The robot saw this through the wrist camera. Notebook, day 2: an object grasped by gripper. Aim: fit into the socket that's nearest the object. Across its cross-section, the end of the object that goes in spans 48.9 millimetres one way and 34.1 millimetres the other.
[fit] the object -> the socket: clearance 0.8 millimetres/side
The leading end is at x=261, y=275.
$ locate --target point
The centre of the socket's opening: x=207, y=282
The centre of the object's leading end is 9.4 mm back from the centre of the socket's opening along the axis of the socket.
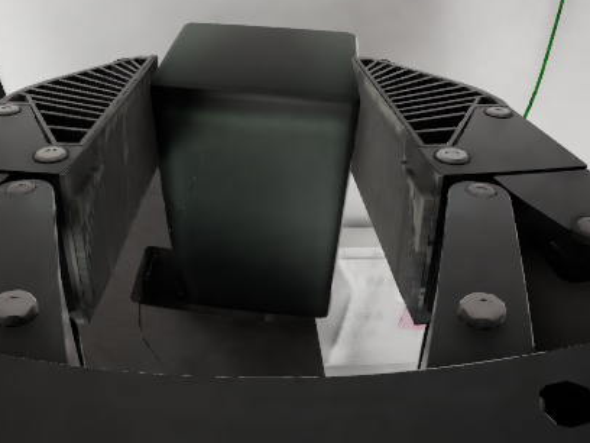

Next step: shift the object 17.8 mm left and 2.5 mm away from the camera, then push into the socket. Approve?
Not yet. Tilt the object's tail end 8 degrees right and 18 degrees away from the camera, pivoting on its leading end. Turn it 7 degrees counterclockwise, as seen from its tail end. Then make that move, and guide it straight in.

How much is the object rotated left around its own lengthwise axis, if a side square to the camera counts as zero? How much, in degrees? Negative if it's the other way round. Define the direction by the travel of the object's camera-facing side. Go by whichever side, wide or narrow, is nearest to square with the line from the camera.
7

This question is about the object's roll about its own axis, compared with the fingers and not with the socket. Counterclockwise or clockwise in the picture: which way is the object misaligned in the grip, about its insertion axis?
clockwise
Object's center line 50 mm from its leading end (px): x=261, y=169
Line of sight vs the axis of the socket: 53 degrees
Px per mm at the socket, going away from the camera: 1.7
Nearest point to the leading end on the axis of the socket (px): x=211, y=261
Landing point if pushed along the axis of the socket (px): x=256, y=295
